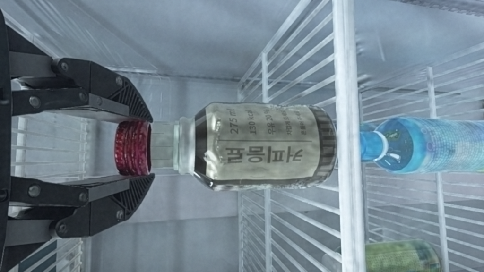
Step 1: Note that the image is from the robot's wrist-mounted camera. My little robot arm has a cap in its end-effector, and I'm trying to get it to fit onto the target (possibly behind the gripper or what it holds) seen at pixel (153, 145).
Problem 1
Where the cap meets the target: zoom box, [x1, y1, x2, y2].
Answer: [90, 110, 190, 210]
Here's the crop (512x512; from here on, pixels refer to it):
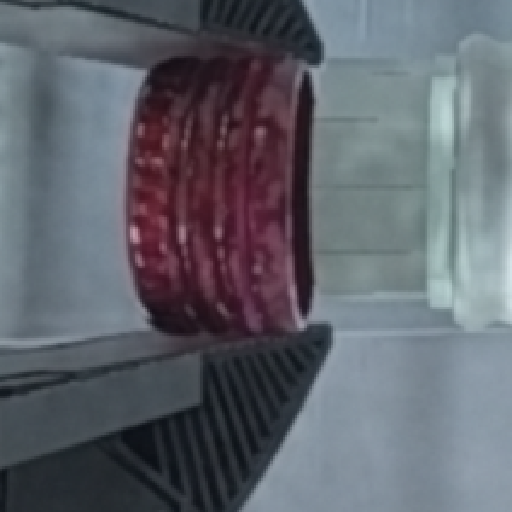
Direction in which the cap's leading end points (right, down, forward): [0.97, 0.00, 0.26]
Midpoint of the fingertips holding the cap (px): [245, 195]
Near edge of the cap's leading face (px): [292, 195]
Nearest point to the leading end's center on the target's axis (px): [305, 179]
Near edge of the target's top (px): [309, 179]
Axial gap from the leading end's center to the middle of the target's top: 2.6 mm

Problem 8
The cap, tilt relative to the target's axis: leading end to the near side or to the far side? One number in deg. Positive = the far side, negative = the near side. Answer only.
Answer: 1

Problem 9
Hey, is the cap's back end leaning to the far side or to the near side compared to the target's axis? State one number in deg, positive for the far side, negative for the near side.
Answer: -1
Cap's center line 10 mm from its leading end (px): [230, 195]
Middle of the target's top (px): [325, 179]
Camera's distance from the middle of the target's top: 18.0 cm
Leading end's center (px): [308, 194]
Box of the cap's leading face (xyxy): [292, 56, 321, 333]
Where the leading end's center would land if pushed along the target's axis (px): [328, 194]

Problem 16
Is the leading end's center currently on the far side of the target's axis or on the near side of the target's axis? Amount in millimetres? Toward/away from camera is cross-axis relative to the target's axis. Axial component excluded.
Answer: Can't tell exactly from this view: probably between 4.0 mm to the near side and 8.0 mm to the far side. I'd look again from closer, or from another side.
